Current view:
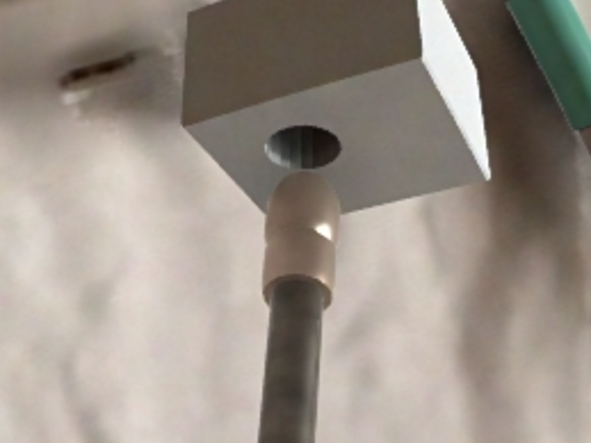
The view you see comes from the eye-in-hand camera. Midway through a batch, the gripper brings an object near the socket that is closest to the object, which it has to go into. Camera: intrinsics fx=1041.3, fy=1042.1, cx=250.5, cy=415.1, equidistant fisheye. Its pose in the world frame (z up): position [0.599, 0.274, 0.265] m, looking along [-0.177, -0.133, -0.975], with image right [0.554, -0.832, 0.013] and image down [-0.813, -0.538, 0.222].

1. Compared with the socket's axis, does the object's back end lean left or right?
Left

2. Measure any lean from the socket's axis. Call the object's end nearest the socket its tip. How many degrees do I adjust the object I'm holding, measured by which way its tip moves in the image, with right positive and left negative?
-4°

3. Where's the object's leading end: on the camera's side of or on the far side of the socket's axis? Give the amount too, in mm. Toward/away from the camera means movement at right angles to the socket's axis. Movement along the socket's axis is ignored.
Far side, 3 mm

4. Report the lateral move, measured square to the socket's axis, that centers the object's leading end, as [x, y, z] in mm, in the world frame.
[1.1, 1.3, 2.4]

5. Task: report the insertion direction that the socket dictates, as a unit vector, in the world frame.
[0.70, 0.44, -0.56]

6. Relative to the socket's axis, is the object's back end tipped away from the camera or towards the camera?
Towards

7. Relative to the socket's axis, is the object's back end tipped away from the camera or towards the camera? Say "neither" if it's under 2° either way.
Towards

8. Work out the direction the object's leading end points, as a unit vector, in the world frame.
[0.64, 0.32, -0.70]

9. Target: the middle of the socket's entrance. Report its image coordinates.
(303, 148)

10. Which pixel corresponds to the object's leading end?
(305, 186)

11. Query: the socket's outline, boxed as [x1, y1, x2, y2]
[265, 125, 341, 169]

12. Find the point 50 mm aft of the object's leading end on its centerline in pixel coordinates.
(288, 420)

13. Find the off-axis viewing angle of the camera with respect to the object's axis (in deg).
45°

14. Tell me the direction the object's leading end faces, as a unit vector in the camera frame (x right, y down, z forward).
[0.08, -0.84, 0.53]

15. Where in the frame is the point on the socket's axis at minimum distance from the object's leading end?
(303, 177)

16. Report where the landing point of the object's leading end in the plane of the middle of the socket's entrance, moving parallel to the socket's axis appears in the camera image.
(304, 157)
